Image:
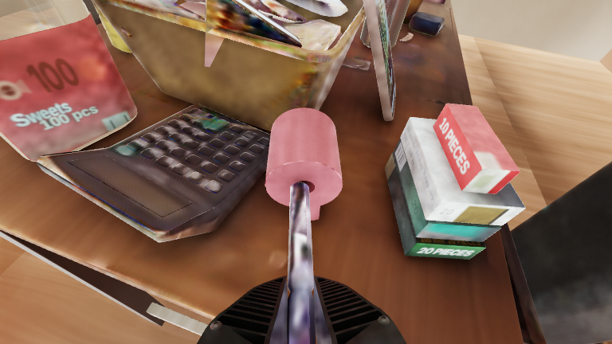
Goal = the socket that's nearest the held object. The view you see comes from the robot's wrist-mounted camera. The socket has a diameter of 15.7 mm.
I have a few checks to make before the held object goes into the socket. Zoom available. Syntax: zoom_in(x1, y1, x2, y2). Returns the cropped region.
zoom_in(270, 160, 370, 260)
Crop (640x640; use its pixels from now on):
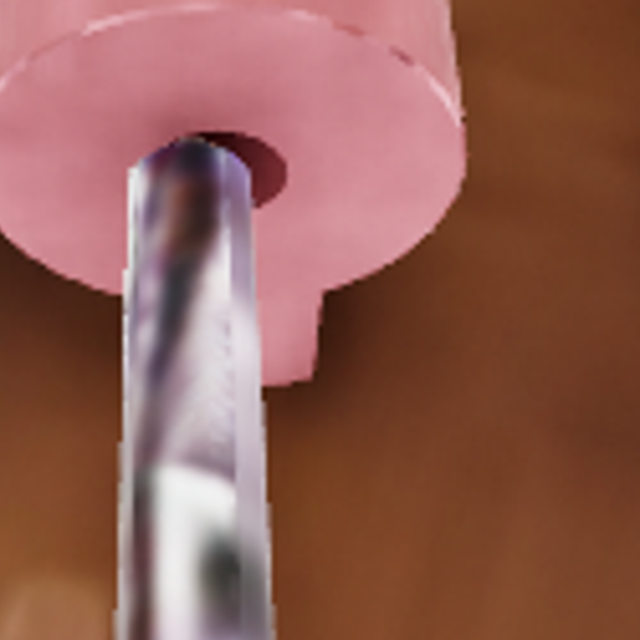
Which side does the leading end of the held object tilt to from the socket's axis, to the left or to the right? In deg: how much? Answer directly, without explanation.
Left, 1°
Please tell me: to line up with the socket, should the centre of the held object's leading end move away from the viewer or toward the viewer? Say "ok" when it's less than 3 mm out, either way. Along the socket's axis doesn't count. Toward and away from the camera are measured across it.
Away
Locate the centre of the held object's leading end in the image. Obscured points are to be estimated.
(190, 163)
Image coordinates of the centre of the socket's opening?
(217, 175)
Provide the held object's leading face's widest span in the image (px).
101 px
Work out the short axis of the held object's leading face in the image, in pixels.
62 px
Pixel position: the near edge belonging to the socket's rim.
(217, 131)
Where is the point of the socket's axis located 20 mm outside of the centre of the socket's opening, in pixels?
(218, 327)
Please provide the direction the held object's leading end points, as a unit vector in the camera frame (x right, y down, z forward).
[-0.02, -0.75, 0.66]
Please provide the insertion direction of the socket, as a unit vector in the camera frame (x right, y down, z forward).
[-0.01, -0.76, 0.65]
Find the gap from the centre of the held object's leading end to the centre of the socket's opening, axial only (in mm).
1.8 mm
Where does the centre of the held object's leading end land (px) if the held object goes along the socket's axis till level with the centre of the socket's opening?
(190, 150)
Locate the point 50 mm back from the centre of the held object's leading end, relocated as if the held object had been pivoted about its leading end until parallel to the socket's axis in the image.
(187, 604)
